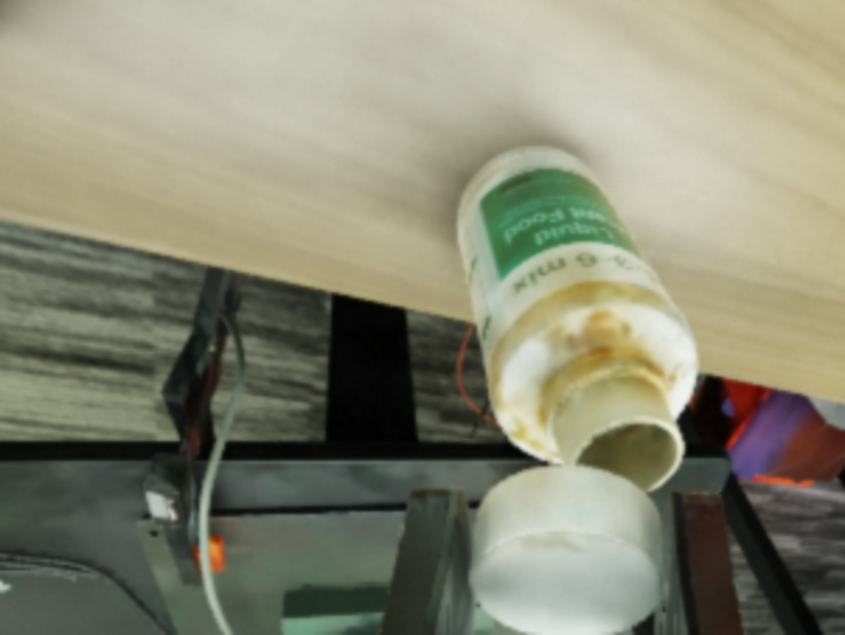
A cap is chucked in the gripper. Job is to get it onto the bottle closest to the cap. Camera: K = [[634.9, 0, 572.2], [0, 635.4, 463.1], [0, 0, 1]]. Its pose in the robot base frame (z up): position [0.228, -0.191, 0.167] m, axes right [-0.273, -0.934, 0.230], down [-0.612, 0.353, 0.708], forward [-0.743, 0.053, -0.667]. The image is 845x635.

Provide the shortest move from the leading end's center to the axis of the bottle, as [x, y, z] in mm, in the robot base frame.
[-11.3, -11.9, 0.0]
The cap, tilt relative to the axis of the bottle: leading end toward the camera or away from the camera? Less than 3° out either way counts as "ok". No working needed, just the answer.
away
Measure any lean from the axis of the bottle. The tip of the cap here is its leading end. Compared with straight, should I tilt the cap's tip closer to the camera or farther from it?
Closer to the camera.
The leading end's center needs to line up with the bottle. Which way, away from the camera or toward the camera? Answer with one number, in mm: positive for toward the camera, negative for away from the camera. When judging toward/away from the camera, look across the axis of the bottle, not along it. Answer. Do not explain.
-11
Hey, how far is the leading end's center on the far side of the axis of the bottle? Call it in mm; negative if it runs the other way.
-11
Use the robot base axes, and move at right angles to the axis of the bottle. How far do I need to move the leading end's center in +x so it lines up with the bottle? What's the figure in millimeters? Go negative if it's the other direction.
-11
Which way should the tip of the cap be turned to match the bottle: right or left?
Left
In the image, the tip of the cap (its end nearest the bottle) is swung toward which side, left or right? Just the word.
right
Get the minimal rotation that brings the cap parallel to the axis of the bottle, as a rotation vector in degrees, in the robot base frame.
[14, -5, 0]
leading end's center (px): [568, 527]
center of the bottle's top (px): [627, 463]
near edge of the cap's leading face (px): [543, 464]
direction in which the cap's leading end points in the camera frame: [0.03, -0.71, 0.70]
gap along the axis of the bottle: 17 mm
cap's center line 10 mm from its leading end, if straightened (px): [584, 583]
